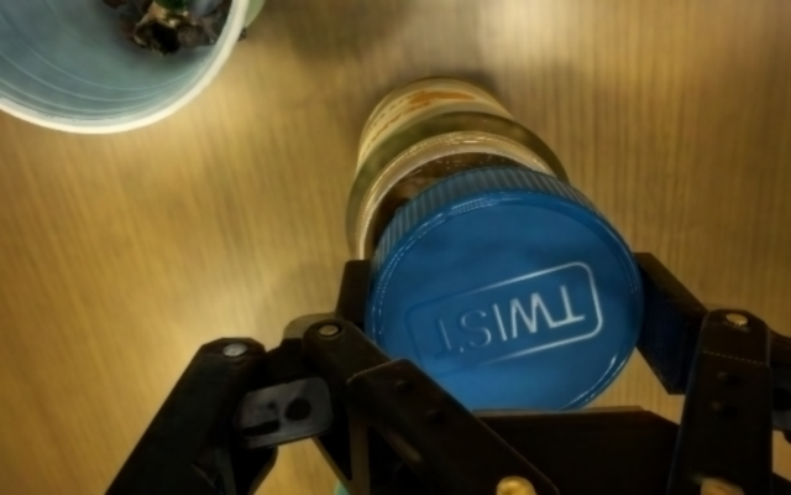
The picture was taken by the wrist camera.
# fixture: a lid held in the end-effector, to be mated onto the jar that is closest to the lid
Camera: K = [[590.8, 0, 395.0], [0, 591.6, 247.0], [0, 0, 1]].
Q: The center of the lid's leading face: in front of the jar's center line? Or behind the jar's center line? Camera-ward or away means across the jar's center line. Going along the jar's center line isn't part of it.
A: behind
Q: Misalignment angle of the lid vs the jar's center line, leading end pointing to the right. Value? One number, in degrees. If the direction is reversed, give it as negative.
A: 1
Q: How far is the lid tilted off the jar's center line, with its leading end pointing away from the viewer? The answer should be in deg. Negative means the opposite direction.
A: 0
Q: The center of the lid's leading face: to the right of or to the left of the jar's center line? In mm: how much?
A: 3.8 mm right
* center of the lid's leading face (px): (493, 289)
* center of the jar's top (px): (468, 255)
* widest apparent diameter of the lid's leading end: 254 px
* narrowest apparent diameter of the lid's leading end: 224 px
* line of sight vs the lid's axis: 28°
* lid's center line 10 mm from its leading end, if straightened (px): (499, 305)
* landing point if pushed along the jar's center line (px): (490, 280)
